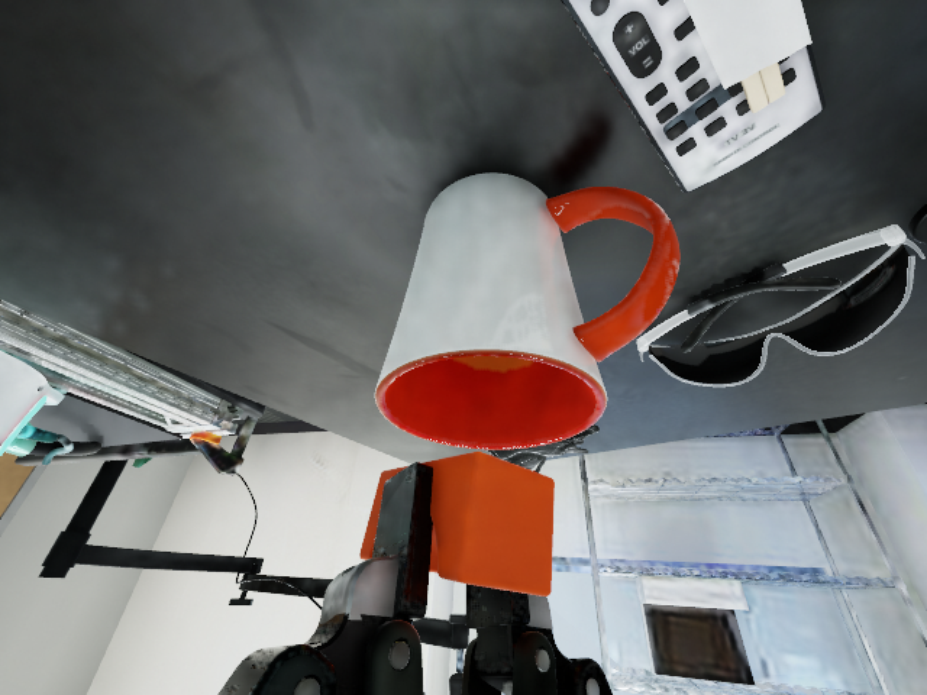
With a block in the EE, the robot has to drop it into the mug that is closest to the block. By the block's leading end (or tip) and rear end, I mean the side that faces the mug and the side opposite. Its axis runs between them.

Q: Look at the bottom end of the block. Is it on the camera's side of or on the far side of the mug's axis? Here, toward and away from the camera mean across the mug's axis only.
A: Camera's side
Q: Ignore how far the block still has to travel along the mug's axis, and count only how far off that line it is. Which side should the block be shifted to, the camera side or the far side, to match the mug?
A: The far side, 10.2 mm.
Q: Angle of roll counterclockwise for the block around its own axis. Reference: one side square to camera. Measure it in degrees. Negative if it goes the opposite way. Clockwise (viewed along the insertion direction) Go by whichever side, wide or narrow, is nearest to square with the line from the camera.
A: -33
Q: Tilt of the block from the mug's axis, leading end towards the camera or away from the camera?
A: Towards
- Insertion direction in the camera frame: [0.05, -0.83, 0.56]
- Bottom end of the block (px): [457, 473]
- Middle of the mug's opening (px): [488, 413]
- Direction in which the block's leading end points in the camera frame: [0.16, -0.85, 0.51]
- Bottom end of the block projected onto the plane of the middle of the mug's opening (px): [461, 401]
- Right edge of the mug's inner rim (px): [594, 417]
